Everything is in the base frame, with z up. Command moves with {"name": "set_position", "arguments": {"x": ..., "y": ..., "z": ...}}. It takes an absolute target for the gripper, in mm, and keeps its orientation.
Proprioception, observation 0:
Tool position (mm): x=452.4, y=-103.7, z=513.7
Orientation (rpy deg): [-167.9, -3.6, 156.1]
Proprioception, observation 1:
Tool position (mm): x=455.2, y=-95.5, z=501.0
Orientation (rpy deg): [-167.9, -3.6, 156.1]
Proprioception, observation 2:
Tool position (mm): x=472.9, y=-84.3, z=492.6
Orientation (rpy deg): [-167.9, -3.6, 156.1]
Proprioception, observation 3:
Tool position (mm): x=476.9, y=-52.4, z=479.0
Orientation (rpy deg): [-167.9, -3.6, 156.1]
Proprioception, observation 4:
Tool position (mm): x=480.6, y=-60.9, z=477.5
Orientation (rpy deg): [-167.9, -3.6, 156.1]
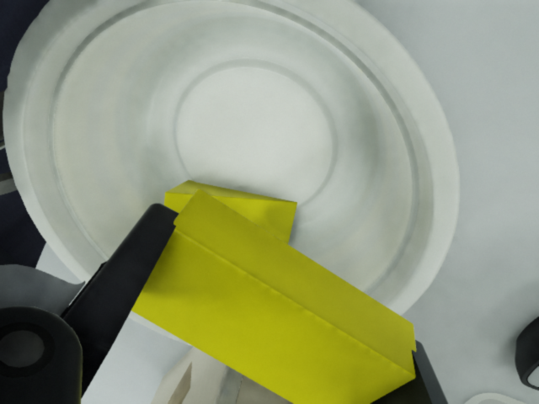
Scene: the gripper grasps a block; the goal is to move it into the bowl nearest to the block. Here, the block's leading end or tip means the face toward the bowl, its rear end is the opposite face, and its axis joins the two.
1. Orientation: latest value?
[-167.9, -3.6, 156.1]
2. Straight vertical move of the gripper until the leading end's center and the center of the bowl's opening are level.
{"name": "set_position", "arguments": {"x": 480.6, "y": -60.9, "z": 442.2}}
